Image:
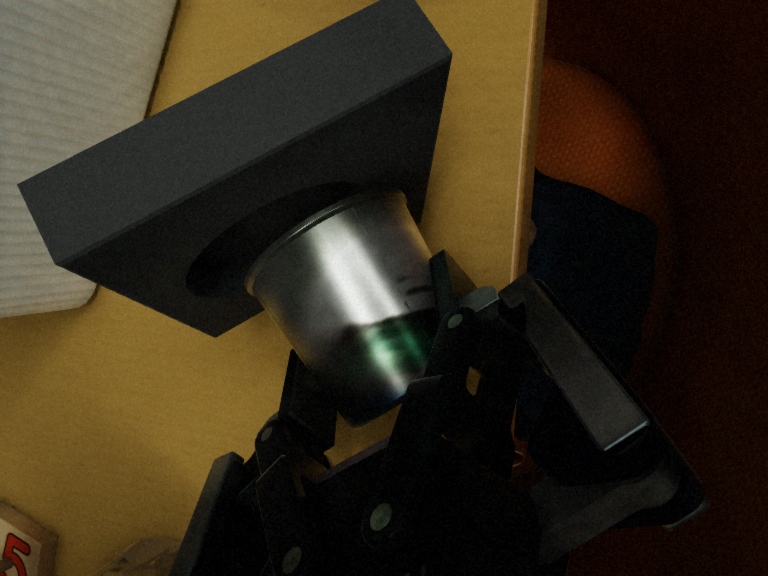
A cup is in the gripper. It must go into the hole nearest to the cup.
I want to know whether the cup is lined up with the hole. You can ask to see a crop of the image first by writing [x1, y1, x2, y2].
[110, 80, 550, 520]
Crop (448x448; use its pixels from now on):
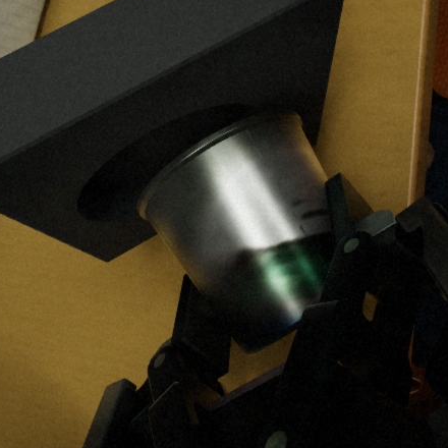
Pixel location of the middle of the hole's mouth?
(174, 167)
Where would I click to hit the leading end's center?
(221, 166)
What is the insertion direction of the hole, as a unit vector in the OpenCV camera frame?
[-0.51, -0.84, 0.19]
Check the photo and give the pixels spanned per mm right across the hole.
3.0
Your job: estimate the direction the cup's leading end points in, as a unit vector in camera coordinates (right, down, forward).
[-0.52, -0.83, 0.18]
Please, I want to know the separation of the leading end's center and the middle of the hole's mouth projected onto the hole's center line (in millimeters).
3
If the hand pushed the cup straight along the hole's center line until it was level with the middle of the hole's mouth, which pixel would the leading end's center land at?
(217, 160)
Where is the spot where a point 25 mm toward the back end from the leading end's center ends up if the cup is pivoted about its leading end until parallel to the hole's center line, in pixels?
(255, 224)
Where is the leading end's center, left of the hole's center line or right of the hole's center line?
right
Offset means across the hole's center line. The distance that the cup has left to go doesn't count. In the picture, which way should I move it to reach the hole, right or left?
left
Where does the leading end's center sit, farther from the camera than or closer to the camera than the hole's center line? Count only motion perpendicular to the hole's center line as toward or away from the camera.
farther
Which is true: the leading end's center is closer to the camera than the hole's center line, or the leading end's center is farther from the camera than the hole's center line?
farther
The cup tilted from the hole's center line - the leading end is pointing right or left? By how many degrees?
1° left
